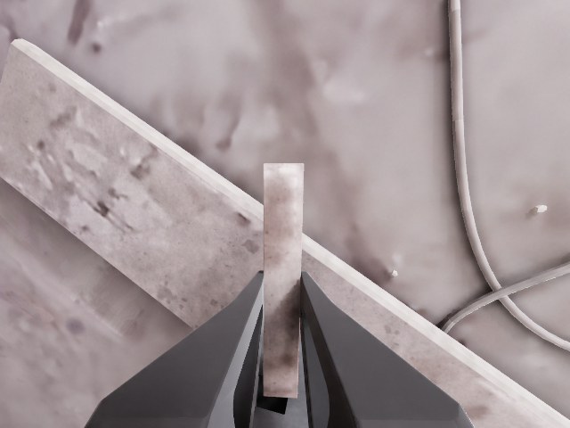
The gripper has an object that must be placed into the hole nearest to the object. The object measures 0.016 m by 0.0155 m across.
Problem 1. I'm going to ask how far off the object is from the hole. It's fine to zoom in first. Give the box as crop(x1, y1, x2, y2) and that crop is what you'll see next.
crop(160, 258, 330, 428)
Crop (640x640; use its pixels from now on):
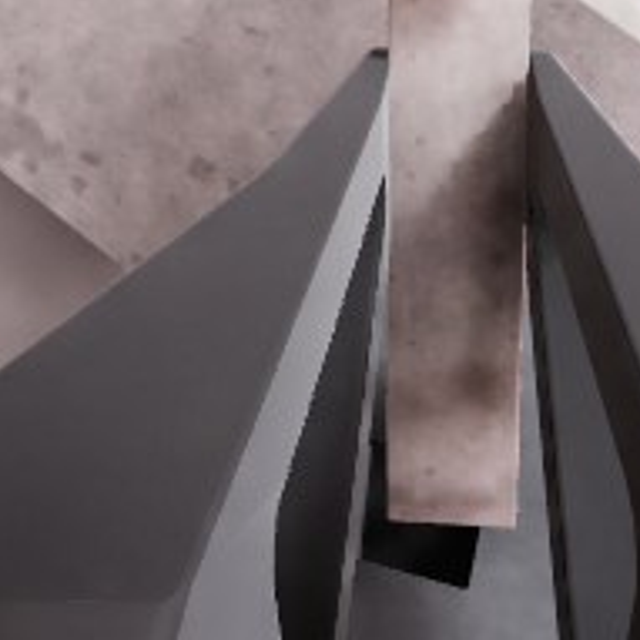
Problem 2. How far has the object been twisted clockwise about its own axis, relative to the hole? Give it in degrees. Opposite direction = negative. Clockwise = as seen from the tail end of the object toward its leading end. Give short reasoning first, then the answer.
Across its leading end, its midline runs from (393, 471) to (515, 476)
Matched to the hole, that would run from (395, 464) to (514, 484)
So it's rolled about 9° anticlockwise
=> -9
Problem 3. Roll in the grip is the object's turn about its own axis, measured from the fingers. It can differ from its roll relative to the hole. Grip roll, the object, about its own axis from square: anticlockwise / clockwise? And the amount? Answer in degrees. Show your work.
Across its leading end, its midline runs from (393, 471) to (515, 476)
Square in the fingers, that would run from (393, 473) to (515, 474)
So it's rolled about 2° clockwise
=> 2° clockwise
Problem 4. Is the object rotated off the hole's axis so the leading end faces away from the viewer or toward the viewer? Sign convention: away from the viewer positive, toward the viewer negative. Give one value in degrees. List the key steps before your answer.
If it were straight, the object would be seen about 42° from end-on
It's seen about 46° from end-on
Its tail end leans 46 - 42 = 4° away from the viewer, so its leading end points toward the viewer
=> -4
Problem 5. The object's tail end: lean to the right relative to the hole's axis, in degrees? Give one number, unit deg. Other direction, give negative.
-6
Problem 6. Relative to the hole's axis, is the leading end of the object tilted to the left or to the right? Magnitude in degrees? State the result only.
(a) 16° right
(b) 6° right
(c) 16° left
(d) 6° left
b
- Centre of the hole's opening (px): (416, 509)
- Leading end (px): (454, 474)
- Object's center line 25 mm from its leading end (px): (456, 302)
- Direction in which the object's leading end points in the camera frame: [-0.02, 0.99, 0.17]
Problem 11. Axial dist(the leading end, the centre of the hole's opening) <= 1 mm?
No
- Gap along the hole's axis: 6.4 mm
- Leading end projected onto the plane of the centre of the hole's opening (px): (449, 512)
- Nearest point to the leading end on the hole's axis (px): (421, 470)
